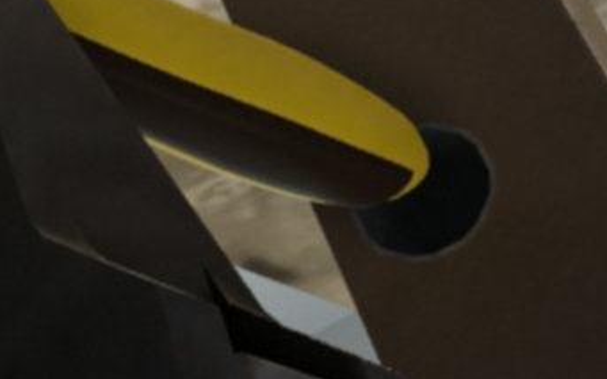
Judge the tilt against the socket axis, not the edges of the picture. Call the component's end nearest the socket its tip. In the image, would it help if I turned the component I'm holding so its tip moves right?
No
